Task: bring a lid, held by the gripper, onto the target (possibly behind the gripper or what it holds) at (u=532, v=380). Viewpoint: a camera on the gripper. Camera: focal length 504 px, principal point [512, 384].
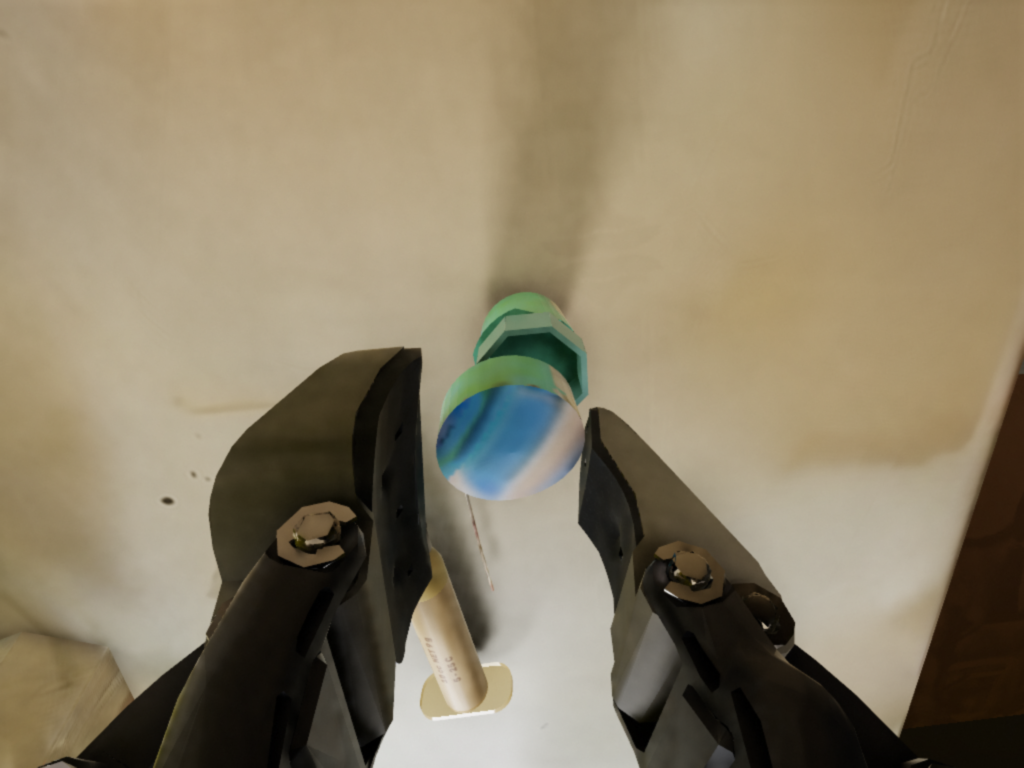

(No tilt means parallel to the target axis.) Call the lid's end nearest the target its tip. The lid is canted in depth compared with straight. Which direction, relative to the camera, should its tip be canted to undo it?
Away from the camera
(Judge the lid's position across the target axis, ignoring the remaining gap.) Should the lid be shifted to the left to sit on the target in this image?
No
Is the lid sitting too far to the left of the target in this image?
Yes
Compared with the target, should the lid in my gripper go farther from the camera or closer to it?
It should go closer to the camera.
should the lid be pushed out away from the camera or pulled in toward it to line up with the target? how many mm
pulled in toward the camera, 5.7 mm
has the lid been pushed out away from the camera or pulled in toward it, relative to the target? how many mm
pushed out away from the camera, 5.7 mm
